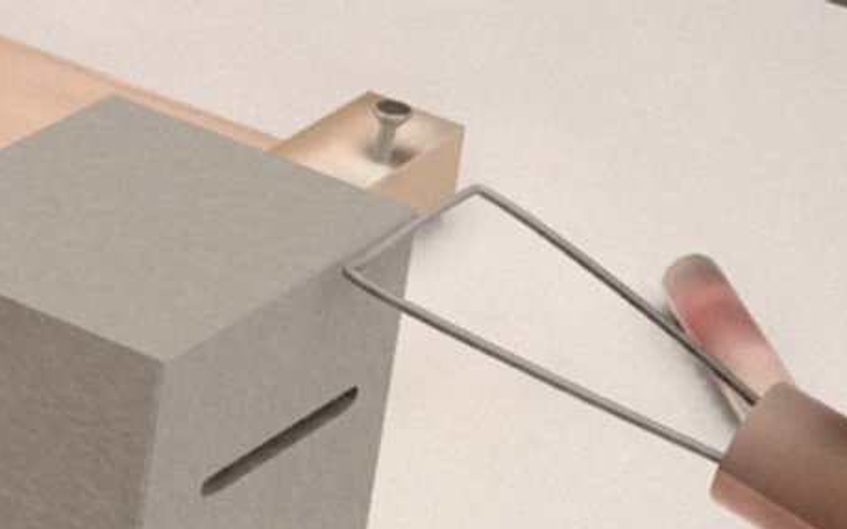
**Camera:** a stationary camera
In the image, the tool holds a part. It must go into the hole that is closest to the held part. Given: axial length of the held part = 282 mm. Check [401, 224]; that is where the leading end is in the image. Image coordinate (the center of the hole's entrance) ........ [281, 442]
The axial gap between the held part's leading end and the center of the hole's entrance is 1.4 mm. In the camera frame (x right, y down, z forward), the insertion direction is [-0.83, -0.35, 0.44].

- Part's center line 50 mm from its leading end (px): [738, 424]
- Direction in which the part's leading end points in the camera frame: [-0.81, -0.51, 0.31]
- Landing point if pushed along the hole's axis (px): [392, 221]

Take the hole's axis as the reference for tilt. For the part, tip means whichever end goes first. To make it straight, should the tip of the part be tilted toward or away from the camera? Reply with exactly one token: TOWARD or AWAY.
AWAY

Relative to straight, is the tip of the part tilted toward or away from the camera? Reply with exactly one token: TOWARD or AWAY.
TOWARD

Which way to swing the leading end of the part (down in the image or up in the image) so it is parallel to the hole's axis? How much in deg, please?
Down, 9°

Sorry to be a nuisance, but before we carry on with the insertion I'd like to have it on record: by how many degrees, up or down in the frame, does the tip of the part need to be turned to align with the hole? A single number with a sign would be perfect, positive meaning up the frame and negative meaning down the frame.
-9°

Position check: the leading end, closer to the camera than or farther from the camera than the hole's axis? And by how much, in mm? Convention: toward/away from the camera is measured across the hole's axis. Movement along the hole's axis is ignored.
Farther, 6.5 mm

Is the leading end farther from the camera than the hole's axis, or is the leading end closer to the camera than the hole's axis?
Farther
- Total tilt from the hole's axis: 12°
